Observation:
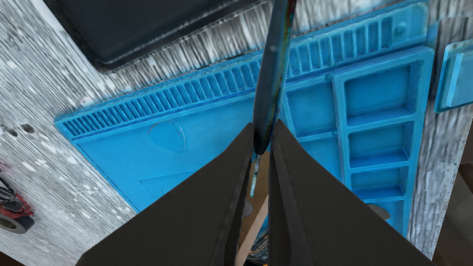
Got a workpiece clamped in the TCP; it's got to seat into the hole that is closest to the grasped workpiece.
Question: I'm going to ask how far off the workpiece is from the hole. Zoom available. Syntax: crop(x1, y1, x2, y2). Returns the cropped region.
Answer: crop(210, 140, 310, 240)
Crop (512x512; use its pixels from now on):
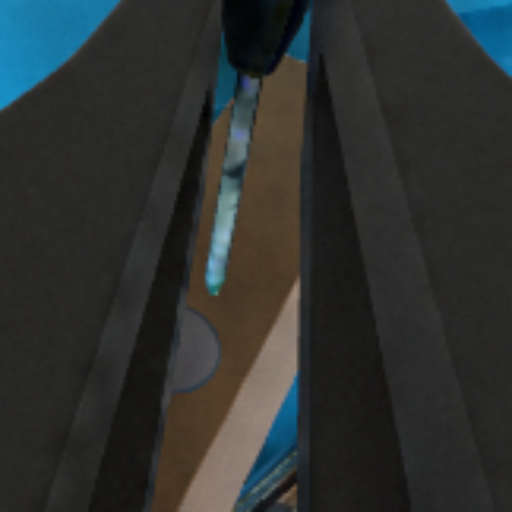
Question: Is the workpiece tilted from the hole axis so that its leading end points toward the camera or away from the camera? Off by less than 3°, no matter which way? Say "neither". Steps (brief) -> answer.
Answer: If it were straight, the workpiece would be seen about 38° from end-on
It's seen about 39° from end-on
Its rear end leans 39 - 38 = 1° away from the camera, so its leading end points toward the camera
So: neither
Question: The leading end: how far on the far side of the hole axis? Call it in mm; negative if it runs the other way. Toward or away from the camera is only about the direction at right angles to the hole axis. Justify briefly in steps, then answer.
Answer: Leading end at (212, 293), hole at (169, 345)
Gap along the axis ≈ 15.5 mm
Pushed straight in, it lands at (196, 373)
Its miss has a component of 21.2 px toward the camera
Scale that way ≈ 7.08 px/mm
Offset = 21.2 / 7.08 = 3.0 mm
So: -3.0
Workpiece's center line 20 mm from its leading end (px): (234, 166)
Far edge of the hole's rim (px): (176, 306)
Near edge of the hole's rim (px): (160, 388)
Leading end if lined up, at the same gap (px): (182, 265)
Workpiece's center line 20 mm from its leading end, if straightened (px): (236, 168)
